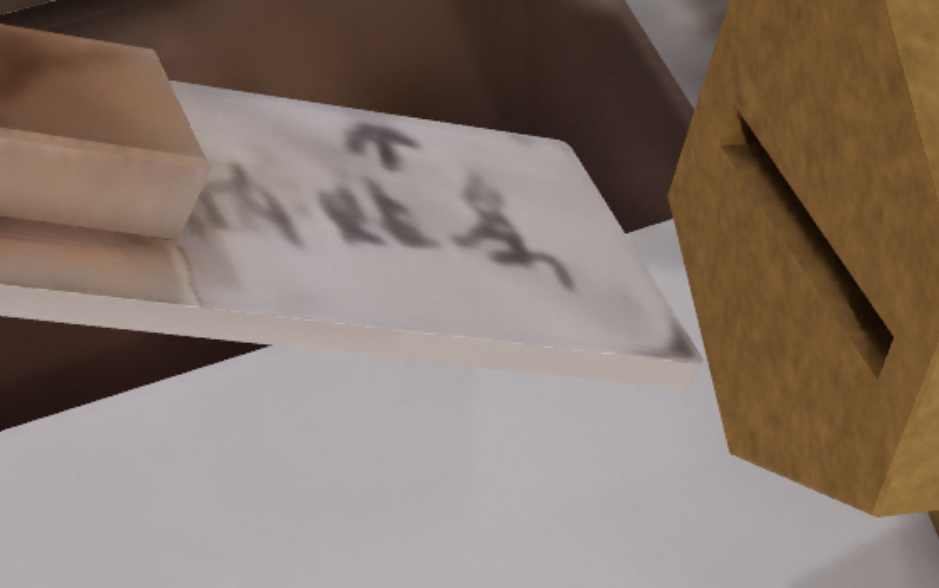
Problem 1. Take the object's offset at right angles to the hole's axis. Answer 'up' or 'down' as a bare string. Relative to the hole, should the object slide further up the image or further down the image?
up

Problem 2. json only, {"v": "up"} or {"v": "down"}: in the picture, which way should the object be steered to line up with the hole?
{"v": "up"}

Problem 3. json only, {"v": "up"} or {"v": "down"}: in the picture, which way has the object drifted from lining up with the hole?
{"v": "down"}

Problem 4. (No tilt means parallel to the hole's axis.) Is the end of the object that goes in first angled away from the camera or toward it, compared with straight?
away

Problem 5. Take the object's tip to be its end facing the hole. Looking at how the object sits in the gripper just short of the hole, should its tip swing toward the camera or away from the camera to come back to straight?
Its tip should swing 8° toward the camera.

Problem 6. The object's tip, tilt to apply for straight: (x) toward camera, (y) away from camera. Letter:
x

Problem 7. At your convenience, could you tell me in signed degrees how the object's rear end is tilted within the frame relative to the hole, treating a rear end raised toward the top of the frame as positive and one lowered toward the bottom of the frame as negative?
+10°

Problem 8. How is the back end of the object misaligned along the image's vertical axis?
Tilted up

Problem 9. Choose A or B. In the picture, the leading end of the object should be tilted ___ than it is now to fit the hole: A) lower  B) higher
B
